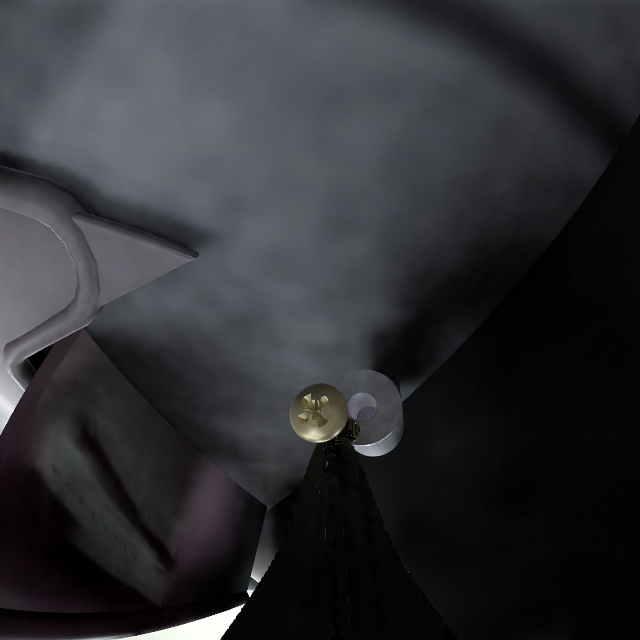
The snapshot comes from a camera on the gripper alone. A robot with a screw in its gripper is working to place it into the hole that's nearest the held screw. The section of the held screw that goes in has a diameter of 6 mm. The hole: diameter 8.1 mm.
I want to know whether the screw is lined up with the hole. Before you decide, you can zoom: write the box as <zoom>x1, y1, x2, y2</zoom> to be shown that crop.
<zoom>260, 340, 400, 480</zoom>
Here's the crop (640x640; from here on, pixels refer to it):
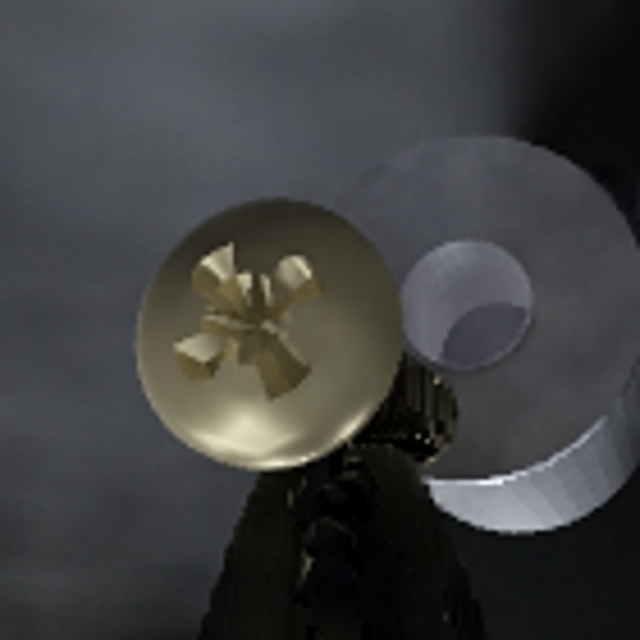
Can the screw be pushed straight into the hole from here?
Not yet. Tilt the screw's back end 5° right, pivoting on its leading end. Move the screw 3 mm right and 7 mm toward the top of the picture. Then push it straight in.
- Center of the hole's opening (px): (465, 304)
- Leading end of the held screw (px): (409, 418)
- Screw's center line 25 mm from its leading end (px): (266, 333)
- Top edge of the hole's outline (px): (463, 240)
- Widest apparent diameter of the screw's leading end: 102 px
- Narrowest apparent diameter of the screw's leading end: 96 px
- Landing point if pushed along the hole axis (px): (415, 423)
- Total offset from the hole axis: 8 mm
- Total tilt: 5°
